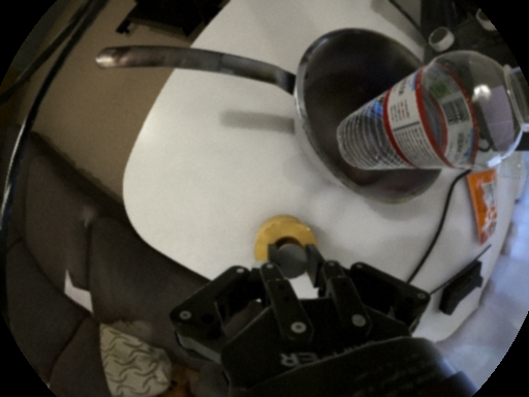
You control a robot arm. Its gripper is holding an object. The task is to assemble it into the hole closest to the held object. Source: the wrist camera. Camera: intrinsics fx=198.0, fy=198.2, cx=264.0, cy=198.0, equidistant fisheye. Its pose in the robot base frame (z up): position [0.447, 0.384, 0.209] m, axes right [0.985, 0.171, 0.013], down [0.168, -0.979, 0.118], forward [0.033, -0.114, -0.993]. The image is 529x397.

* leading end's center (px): [289, 260]
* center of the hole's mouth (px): [286, 252]
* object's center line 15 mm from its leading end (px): [291, 261]
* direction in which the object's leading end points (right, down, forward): [-0.03, 0.24, 0.97]
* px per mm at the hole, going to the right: 1.0
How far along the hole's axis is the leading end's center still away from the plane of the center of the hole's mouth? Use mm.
Unclear at this size: about 0 to 21 mm. A closer look would help.
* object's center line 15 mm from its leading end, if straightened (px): [291, 267]
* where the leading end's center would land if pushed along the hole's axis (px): [287, 253]
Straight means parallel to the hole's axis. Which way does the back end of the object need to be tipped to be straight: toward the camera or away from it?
The back end needs to be tipped away from the camera.
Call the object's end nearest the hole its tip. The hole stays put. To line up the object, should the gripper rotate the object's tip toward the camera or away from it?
Rotate the tip 19.3° toward the camera.
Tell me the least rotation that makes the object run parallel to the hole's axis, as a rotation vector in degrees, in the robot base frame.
[20, 3, 0]
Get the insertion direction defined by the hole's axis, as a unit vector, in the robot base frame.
[0.00, 0.00, -1.00]
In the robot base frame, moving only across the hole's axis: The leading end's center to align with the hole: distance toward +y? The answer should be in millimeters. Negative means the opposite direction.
1
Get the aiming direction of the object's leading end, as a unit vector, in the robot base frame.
[0.05, -0.35, -0.94]
